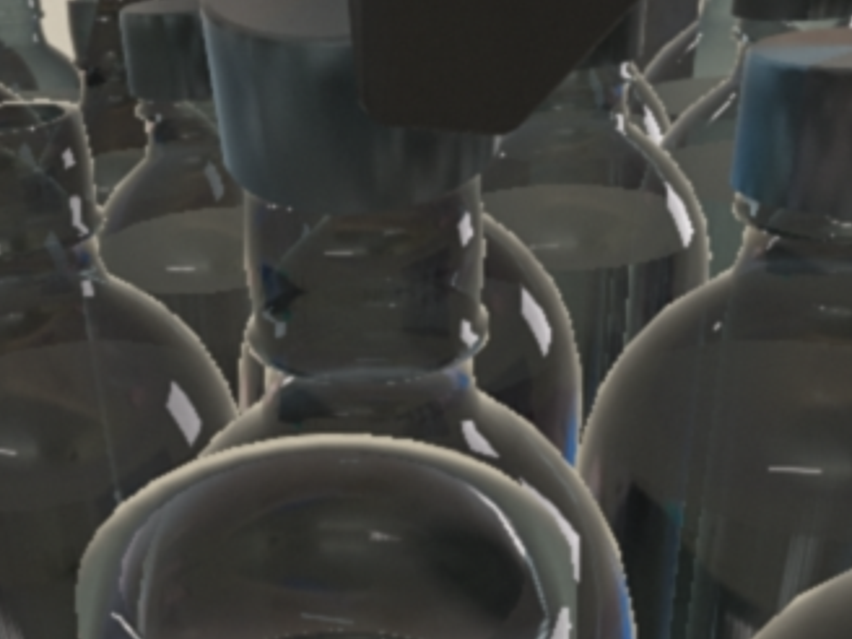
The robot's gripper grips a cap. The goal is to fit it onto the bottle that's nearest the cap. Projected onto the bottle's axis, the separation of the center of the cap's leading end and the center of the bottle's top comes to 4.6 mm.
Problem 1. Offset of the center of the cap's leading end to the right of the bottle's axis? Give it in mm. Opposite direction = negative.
0
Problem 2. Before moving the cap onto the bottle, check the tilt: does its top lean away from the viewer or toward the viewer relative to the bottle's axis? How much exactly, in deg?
Toward, 16°
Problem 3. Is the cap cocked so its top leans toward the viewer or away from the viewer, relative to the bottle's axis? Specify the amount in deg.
Toward, 16°
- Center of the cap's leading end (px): [359, 136]
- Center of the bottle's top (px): [360, 179]
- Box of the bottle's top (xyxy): [242, 148, 481, 217]
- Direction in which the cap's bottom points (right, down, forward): [0.13, 0.73, 0.67]
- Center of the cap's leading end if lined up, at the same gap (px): [358, 135]
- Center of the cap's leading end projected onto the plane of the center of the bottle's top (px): [361, 180]
